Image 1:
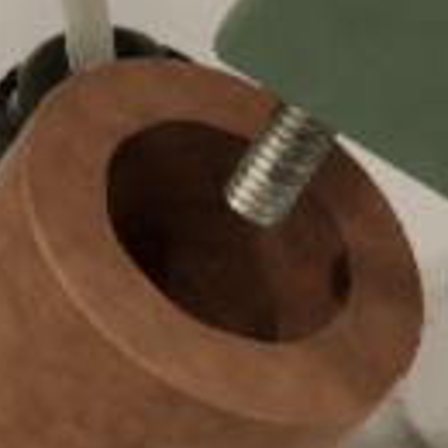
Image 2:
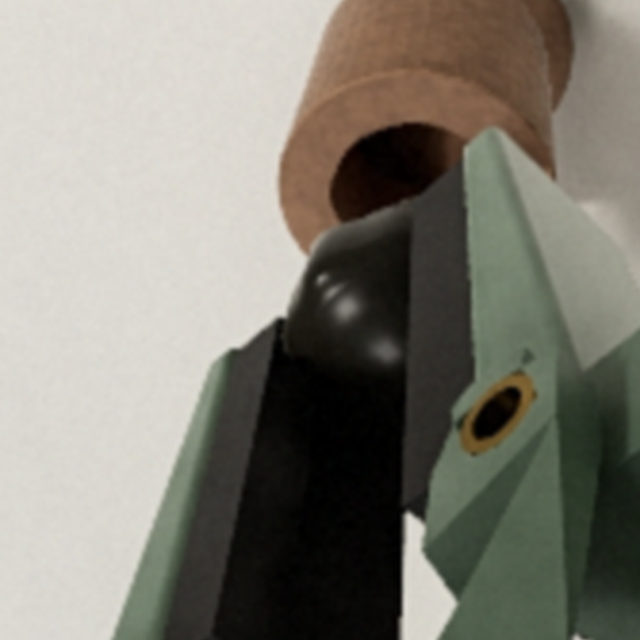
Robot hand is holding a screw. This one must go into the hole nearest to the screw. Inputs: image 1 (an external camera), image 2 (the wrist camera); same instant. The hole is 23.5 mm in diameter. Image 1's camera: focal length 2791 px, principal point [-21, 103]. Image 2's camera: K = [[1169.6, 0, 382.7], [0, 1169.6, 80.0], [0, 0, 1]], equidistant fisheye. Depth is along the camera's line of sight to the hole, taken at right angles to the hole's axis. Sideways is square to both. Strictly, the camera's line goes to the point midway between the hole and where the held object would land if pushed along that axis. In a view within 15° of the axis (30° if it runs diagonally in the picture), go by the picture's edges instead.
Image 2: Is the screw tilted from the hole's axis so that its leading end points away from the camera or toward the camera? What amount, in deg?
7.2° away

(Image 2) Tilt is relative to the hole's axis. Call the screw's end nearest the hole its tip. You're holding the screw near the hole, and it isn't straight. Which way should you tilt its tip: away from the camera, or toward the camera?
toward
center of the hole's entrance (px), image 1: [229, 228]
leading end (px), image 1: [255, 200]
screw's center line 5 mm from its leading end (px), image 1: [282, 158]
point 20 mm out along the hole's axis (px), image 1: [346, 79]
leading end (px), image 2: [415, 215]
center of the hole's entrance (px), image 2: [415, 198]
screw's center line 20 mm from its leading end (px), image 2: [408, 290]
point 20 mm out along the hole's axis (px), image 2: [404, 286]
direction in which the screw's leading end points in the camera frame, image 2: [0.07, -0.34, 0.94]
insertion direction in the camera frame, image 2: [0.09, -0.45, 0.89]
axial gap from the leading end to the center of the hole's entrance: 4.1 mm
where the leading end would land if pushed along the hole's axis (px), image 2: [417, 199]
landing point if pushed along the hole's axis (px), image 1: [232, 229]
